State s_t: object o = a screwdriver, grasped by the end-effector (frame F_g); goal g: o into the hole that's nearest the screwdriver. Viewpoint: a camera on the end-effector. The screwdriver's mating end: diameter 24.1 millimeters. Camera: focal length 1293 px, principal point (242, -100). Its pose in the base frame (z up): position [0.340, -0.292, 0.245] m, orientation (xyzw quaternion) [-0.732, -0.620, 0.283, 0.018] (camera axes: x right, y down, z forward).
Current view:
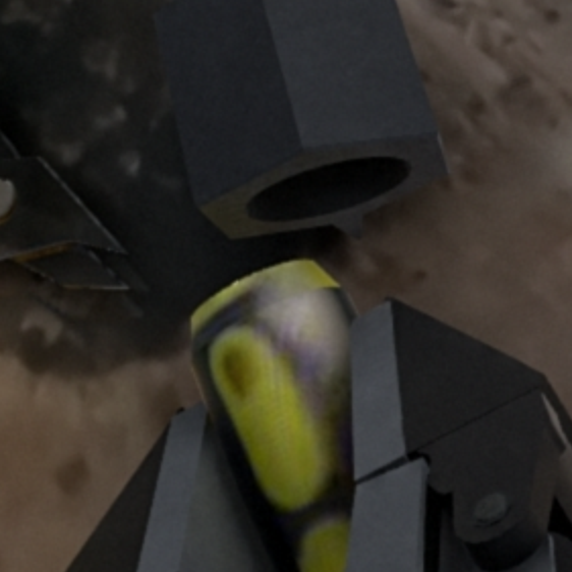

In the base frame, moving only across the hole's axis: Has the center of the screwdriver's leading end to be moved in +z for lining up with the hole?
no

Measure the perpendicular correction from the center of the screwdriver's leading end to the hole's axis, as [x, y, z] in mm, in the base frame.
[-2.4, 13.3, -4.2]

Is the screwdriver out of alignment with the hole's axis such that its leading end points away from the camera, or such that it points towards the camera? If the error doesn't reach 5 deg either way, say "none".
none

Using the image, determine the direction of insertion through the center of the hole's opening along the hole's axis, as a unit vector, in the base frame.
[-0.98, -0.17, 0.00]

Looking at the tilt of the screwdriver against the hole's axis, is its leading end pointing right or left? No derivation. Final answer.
left

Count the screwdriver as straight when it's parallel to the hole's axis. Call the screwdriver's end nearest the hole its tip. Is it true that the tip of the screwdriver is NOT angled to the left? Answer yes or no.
no
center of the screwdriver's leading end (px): (249, 283)
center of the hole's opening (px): (328, 190)
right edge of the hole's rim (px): (412, 168)
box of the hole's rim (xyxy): [244, 156, 412, 221]
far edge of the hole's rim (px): (331, 213)
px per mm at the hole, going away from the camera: 2.0
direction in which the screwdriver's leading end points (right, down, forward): [-0.40, -0.78, 0.48]
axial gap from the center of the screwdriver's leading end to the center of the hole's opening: 9.8 mm
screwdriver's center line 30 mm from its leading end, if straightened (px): (303, 512)
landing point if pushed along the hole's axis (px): (233, 215)
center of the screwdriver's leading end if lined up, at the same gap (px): (346, 256)
